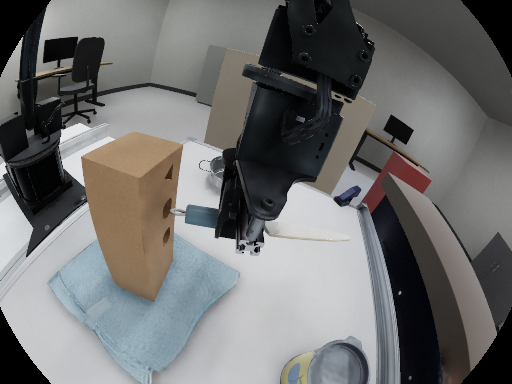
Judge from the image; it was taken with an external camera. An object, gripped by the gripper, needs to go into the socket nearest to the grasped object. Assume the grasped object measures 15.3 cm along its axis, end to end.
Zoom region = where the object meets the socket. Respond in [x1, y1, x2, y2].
[140, 170, 240, 270]
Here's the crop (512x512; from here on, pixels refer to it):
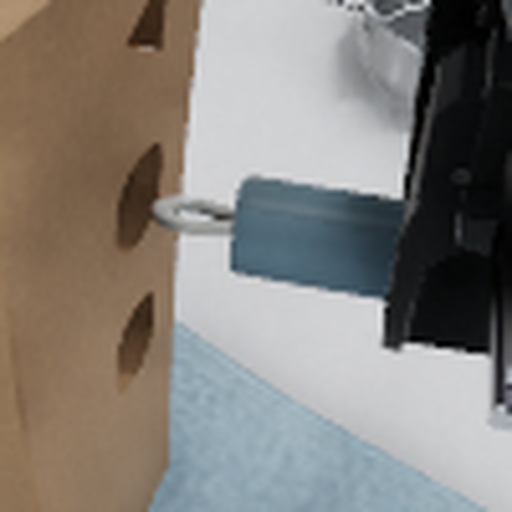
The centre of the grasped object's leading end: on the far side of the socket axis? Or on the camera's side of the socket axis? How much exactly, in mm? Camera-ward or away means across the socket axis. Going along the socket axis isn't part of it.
Unclear from this view: probably between 3.0 mm to the camera's side and 7.0 mm to the far side. A closer look or another angle would help.
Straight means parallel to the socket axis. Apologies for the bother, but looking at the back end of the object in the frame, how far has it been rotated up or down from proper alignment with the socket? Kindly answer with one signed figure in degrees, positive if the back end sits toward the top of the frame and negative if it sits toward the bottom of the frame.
+8°
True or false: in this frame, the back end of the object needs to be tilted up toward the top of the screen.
False
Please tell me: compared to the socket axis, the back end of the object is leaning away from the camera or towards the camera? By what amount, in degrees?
Away, 5 deg
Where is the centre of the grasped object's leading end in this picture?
(151, 207)
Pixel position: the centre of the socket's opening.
(139, 201)
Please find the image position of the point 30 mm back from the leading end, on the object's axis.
(355, 245)
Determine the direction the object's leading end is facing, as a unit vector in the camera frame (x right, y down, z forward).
[-0.96, -0.18, -0.21]
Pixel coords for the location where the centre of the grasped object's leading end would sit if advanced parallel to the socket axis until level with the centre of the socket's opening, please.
(139, 202)
